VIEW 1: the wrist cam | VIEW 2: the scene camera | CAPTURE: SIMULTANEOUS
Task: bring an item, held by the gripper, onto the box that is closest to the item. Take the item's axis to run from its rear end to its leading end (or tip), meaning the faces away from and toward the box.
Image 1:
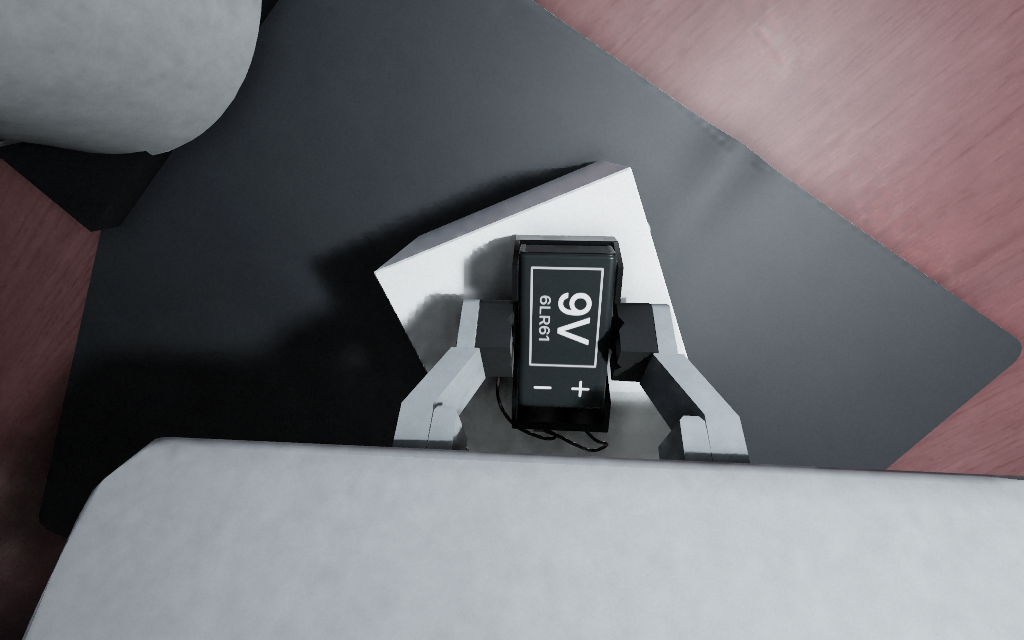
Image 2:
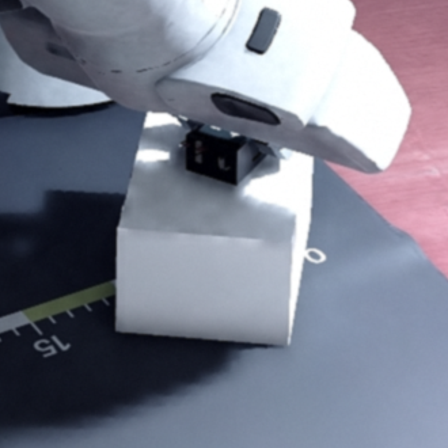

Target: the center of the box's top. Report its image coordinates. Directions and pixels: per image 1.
(555, 370)

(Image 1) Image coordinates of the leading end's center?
(561, 321)

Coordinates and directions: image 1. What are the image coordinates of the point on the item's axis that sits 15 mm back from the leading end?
(562, 340)

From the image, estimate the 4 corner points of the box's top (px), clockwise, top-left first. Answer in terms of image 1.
(371, 272), (631, 165), (718, 456), (501, 515)

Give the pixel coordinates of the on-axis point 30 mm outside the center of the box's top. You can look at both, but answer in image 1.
(559, 421)

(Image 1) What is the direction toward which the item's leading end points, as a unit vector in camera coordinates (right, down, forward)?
[0.07, -0.36, 0.93]

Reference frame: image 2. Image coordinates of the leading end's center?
(238, 151)

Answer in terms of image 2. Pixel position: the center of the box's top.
(218, 172)

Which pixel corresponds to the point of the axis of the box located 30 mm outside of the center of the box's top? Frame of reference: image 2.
(218, 121)

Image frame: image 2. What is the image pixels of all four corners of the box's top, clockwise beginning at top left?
(147, 105), (315, 118), (293, 242), (116, 228)

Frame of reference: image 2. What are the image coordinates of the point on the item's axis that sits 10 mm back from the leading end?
(238, 134)

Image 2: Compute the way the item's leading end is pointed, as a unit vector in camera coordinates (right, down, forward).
[0.00, 0.82, 0.57]

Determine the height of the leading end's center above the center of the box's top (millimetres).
1.9

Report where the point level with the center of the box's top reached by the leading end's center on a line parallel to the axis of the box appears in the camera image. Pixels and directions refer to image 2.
(238, 154)

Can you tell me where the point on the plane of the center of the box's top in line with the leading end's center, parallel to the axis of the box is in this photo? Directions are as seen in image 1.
(560, 319)

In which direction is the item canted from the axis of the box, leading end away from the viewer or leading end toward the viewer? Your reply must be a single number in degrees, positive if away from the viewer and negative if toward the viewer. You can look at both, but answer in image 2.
-1

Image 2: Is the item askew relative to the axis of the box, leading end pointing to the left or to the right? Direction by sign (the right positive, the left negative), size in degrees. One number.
0

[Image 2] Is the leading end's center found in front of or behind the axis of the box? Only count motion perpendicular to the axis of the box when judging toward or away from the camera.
Behind

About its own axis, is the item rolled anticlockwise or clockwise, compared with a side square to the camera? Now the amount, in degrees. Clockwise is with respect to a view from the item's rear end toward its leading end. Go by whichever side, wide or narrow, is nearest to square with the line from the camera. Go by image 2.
29° clockwise

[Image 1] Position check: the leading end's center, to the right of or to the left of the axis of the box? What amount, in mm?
3.4 mm right

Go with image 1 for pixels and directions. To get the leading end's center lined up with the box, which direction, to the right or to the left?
Left
